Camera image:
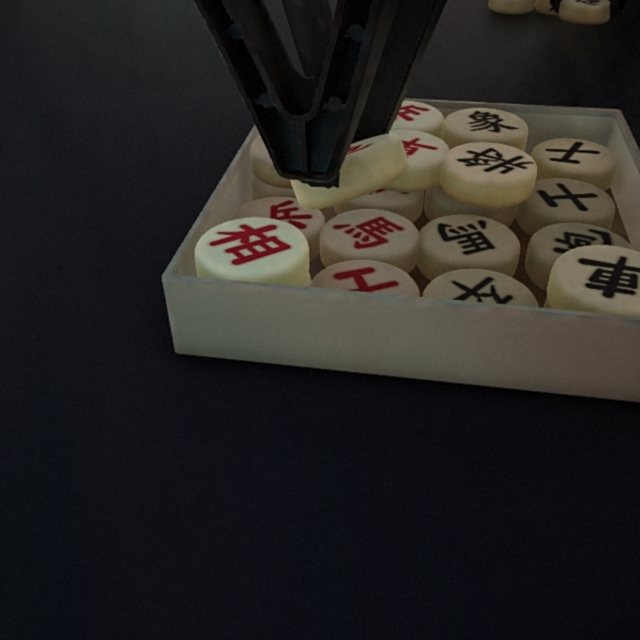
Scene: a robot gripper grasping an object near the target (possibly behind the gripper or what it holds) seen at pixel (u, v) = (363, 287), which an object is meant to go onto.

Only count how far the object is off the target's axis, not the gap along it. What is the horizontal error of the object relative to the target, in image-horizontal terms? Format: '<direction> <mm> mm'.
left 2.5 mm
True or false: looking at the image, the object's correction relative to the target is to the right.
True
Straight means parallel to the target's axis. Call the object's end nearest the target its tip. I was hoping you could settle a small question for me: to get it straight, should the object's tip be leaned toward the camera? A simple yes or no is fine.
No
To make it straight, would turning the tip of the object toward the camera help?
No
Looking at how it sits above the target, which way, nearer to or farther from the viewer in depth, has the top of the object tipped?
Away from the viewer
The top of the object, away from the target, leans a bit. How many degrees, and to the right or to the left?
21° to the left
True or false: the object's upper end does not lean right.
true
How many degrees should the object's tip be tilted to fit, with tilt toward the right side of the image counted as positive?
-21°
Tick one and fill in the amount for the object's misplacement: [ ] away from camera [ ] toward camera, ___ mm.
Away from camera, 10.8 mm
